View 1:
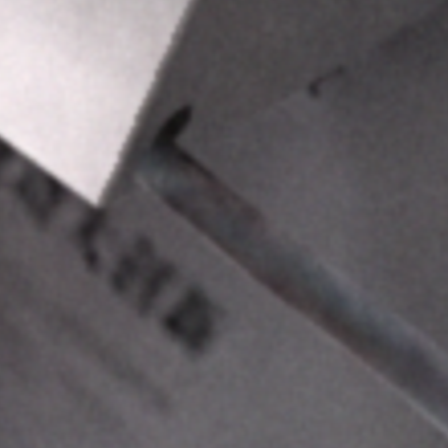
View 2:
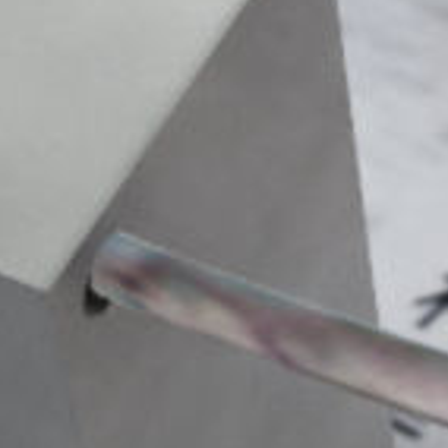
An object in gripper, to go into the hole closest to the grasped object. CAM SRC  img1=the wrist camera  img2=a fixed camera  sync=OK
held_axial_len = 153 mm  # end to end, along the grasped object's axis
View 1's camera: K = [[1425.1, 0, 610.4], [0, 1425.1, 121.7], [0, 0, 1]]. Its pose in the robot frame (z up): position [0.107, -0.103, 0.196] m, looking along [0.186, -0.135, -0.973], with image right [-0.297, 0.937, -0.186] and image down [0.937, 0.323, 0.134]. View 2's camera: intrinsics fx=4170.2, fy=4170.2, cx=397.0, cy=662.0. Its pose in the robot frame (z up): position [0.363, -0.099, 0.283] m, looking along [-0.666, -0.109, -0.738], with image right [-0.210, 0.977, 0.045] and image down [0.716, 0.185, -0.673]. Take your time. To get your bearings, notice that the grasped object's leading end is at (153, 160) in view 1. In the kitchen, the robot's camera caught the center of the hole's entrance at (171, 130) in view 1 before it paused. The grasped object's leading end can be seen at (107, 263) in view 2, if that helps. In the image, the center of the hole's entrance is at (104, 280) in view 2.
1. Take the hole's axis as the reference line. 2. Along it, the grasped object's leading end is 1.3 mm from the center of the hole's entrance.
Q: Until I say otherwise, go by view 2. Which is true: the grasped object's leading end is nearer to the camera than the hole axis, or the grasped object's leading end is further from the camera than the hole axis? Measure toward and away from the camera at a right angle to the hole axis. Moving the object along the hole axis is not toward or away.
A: nearer

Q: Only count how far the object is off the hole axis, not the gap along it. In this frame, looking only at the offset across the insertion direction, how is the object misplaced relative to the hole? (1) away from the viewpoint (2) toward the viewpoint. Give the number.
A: 2

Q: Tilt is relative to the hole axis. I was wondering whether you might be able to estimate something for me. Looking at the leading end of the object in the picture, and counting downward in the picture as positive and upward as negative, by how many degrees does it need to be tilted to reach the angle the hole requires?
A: -2°

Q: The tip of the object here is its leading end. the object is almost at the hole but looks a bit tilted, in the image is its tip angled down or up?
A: its tip is angled down.

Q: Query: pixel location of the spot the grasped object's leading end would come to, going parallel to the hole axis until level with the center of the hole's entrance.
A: (91, 256)

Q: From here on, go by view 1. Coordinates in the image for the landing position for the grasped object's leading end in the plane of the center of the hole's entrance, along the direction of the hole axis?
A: (142, 151)

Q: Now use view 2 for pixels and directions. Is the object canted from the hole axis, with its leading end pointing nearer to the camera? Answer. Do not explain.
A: no

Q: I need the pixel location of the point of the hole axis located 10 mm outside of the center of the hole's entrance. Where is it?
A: (222, 329)

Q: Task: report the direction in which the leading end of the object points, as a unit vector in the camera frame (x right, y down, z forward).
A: [-0.87, -0.34, 0.34]

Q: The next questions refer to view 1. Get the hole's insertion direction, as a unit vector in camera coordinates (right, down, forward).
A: [-0.82, -0.57, 0.08]

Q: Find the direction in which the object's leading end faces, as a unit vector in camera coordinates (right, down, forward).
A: [-0.80, -0.59, 0.13]

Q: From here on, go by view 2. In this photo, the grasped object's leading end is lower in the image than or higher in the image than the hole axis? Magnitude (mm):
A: 1.3 mm higher

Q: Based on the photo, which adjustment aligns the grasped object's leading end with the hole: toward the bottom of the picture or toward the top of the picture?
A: down

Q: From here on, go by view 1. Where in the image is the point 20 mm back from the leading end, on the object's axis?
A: (325, 294)

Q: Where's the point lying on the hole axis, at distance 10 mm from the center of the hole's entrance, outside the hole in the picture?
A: (257, 193)

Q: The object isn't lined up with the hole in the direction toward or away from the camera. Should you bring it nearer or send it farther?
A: Farther

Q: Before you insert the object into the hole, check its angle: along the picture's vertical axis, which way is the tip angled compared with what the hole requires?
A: Up

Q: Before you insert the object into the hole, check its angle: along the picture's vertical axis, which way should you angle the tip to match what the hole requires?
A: Down
